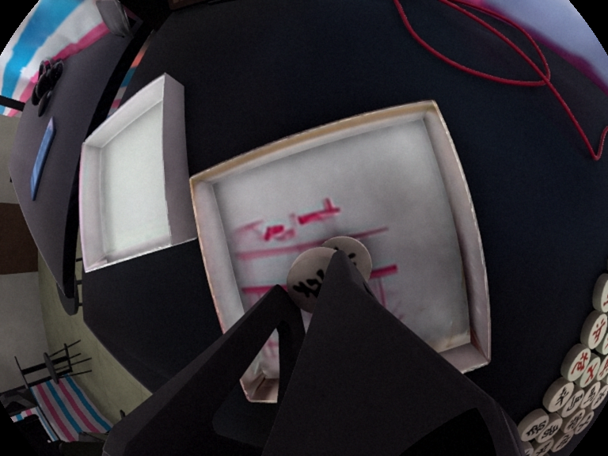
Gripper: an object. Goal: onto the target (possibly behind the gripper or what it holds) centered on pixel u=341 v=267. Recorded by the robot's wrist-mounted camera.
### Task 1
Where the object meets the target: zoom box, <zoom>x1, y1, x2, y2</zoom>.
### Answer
<zoom>240, 220, 400, 380</zoom>
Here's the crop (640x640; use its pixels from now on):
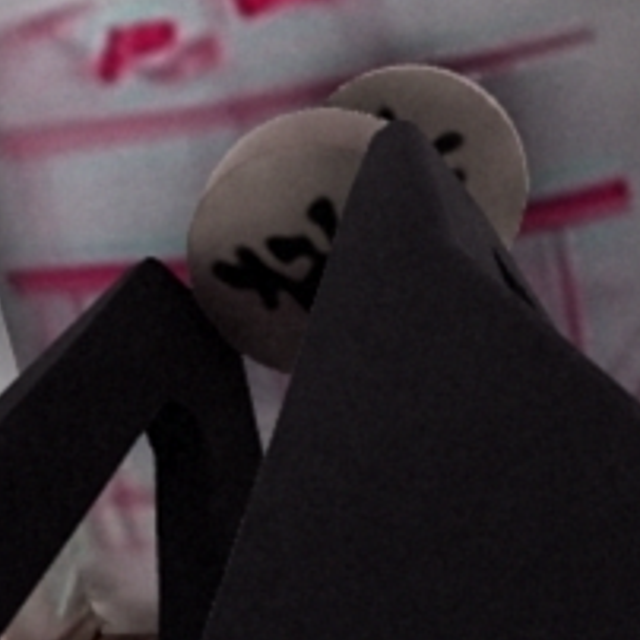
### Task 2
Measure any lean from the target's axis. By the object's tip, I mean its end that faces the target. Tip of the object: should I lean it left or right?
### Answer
Right.
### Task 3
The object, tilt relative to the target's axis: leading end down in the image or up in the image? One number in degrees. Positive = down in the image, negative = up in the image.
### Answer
-16.7
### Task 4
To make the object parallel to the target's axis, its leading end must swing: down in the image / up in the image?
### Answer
Down
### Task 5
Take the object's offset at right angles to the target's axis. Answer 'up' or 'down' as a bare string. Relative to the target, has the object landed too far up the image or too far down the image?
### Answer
down
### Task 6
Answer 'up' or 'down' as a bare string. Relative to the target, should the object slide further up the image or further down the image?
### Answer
up
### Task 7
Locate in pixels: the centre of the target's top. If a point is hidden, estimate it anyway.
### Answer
(405, 189)
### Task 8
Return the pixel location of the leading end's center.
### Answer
(330, 223)
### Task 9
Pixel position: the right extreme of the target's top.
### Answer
(527, 190)
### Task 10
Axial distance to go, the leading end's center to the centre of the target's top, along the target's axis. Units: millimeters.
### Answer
Hard to tell from nearly end-on: probably 0 to 11 mm. A side view would settle it.
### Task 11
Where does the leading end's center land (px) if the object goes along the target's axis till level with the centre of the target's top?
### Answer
(339, 214)
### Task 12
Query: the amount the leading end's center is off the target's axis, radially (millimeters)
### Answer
7.9
